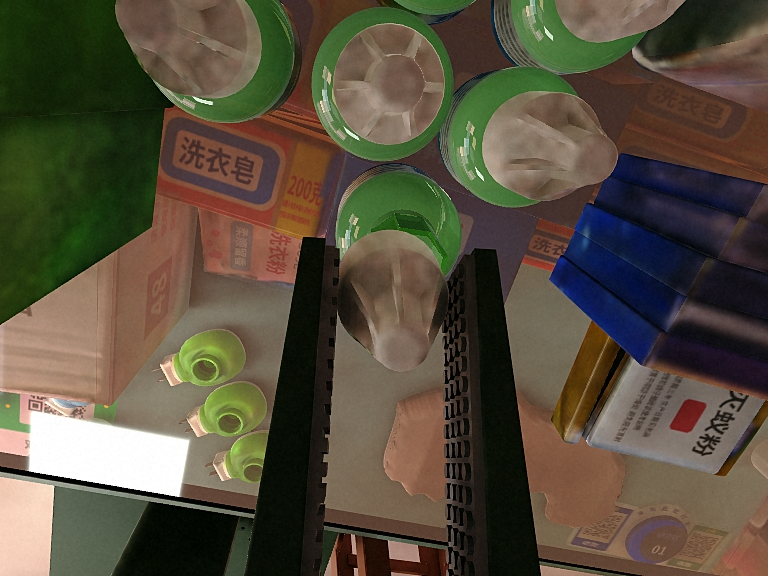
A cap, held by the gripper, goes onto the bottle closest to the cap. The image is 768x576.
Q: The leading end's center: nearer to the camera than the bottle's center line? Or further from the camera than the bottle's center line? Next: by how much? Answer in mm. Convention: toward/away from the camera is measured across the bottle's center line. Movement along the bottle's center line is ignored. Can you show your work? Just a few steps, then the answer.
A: Leading end at (388, 280), bottle at (408, 266)
Gap along the axis ≈ 2.6 mm
Pushed straight on, it lands at (388, 276)
Its miss has a component of 5.1 px further from the camera
Scale that way ≈ 3.52 px/mm
Offset = 5.1 / 3.52 = 1.4 mm
So: further, 1.4 mm

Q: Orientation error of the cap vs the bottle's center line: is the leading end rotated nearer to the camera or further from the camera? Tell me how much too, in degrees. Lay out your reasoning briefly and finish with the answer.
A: If it were straight, the cap would be seen about 21° from end-on
It's seen about 20° from end-on
Its rear end leans 21 - 20 = 1° nearer to the camera, so its leading end points further from the camera
So: further, 1°

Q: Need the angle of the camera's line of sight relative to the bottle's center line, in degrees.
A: 20°

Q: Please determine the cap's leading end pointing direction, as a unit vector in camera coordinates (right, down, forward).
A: [-0.06, -0.35, 0.94]
